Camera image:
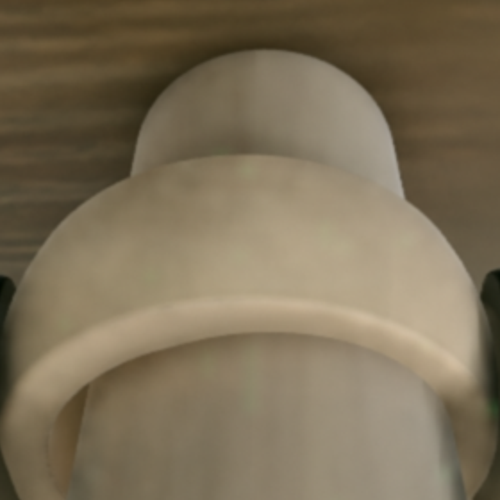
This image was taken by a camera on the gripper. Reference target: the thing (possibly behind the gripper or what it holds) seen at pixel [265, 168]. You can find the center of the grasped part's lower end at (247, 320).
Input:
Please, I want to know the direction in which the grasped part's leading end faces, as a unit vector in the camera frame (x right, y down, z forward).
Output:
[-0.02, -0.70, 0.71]

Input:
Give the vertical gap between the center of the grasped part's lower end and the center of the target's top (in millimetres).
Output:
25.4 mm

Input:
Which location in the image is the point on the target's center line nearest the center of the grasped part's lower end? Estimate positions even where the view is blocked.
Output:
(266, 318)

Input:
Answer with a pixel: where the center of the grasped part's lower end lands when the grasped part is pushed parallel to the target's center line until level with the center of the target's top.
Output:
(250, 170)

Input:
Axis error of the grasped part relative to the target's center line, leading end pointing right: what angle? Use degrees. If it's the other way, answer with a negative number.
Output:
-1

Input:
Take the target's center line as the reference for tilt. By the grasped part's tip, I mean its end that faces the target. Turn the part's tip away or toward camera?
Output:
away

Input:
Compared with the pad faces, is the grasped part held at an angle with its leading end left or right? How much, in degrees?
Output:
Can't tell exactly from this view: probably between 23° left and 7° right. I'd look again from closer, or from another side.
